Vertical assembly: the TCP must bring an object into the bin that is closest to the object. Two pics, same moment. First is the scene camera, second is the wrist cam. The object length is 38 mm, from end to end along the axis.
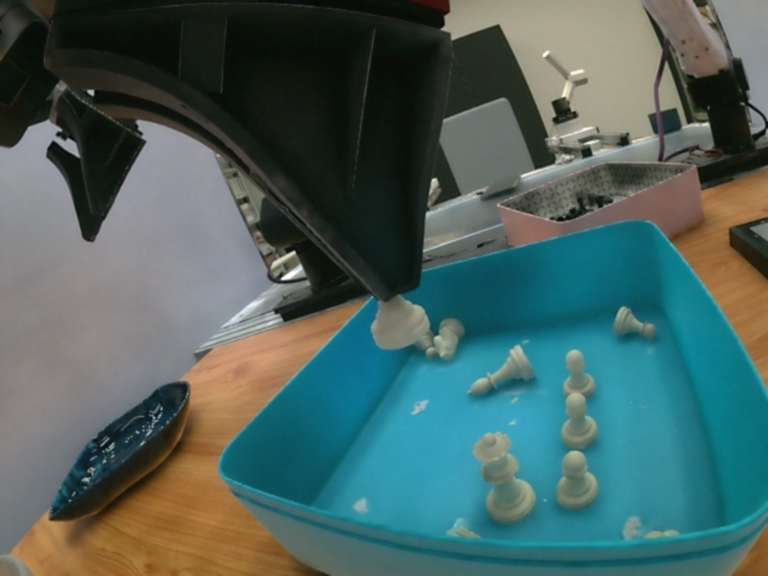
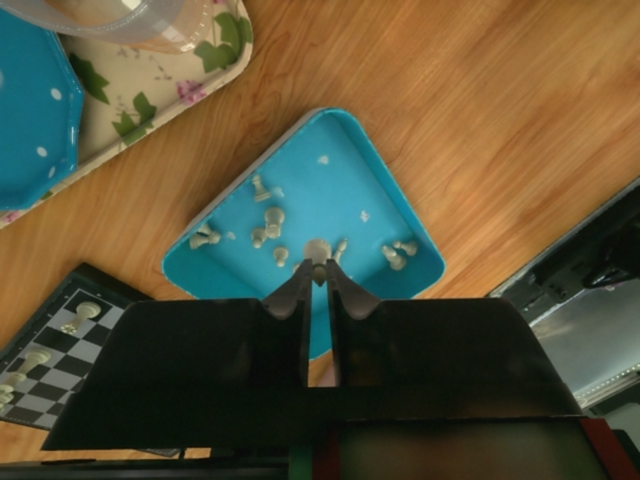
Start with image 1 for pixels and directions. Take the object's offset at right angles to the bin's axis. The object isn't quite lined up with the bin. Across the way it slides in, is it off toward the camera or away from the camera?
toward
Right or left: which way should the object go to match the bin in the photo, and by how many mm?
Right, 27.8 mm
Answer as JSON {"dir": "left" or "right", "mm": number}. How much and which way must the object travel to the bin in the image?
{"dir": "right", "mm": 27.8}
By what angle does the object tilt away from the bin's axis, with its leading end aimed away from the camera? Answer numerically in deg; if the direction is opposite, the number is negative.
3
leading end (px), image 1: (402, 333)
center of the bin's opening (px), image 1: (480, 327)
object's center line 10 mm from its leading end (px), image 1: (393, 309)
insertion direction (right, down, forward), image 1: [0.40, 0.87, 0.28]
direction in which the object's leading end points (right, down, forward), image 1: [0.35, 0.88, 0.33]
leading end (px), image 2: (316, 250)
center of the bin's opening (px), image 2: (317, 271)
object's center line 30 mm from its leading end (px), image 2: (319, 277)
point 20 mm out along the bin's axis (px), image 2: (320, 286)
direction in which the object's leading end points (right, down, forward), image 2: [-0.06, -0.50, 0.86]
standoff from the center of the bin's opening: 17.0 mm
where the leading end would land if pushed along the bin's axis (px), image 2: (314, 238)
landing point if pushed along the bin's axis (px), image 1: (420, 371)
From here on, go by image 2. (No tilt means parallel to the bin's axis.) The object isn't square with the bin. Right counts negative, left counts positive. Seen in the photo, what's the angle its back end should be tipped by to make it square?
-4°
